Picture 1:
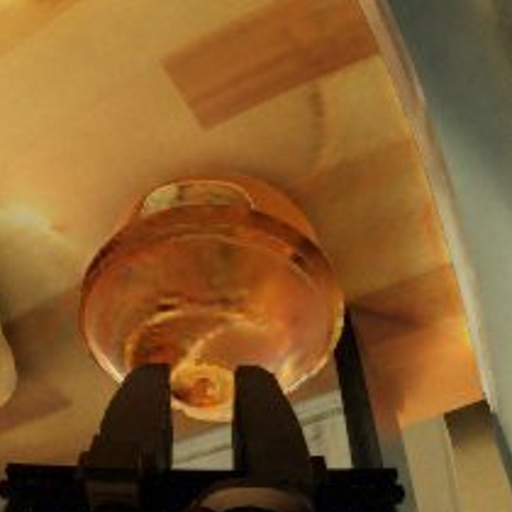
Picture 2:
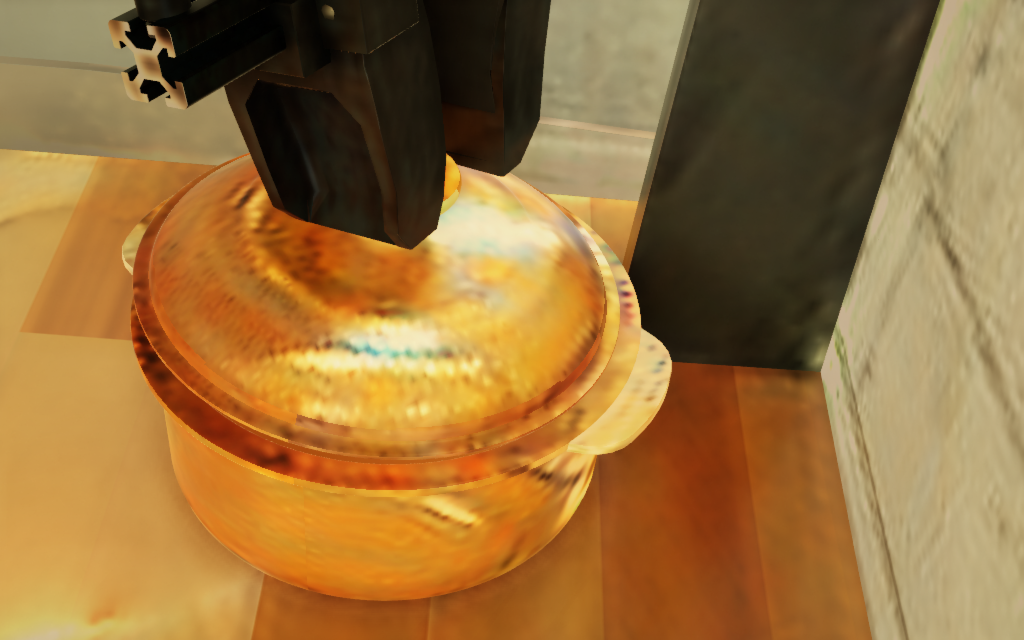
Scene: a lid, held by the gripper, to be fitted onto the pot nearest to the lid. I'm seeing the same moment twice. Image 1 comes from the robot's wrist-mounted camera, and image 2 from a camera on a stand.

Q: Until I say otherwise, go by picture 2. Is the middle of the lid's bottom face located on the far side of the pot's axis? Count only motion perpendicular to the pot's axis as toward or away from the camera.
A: no
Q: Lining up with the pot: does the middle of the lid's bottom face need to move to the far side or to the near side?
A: far side
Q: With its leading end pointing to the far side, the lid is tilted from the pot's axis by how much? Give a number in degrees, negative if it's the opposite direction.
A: 1
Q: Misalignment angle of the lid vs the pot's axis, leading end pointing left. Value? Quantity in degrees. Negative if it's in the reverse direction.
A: 4
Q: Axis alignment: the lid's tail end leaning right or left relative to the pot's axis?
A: right
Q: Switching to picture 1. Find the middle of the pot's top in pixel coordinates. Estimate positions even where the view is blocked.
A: [210, 323]
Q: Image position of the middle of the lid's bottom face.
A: [205, 331]
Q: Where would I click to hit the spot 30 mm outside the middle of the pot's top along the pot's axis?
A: [206, 389]
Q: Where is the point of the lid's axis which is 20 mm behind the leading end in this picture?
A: [204, 378]
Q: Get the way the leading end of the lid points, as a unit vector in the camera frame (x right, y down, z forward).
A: [0.01, -0.75, 0.66]
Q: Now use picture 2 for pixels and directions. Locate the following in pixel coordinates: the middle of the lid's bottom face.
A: [382, 280]
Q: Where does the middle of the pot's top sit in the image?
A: [389, 300]
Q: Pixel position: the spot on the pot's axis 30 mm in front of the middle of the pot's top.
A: [394, 159]
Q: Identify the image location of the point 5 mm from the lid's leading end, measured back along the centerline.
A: [385, 258]
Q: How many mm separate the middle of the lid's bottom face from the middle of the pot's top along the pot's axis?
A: 4.9 mm
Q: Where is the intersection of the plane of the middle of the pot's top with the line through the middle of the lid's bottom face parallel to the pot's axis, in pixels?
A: [382, 302]
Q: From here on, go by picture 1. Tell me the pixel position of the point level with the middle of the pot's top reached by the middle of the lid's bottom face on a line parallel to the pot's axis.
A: [206, 321]
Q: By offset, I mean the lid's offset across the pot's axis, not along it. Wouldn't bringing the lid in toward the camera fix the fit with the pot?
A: No
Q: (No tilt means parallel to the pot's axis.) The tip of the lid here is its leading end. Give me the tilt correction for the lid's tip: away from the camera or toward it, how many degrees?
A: Away from the camera, 4°
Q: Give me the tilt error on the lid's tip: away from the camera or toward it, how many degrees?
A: Toward the camera, 4°
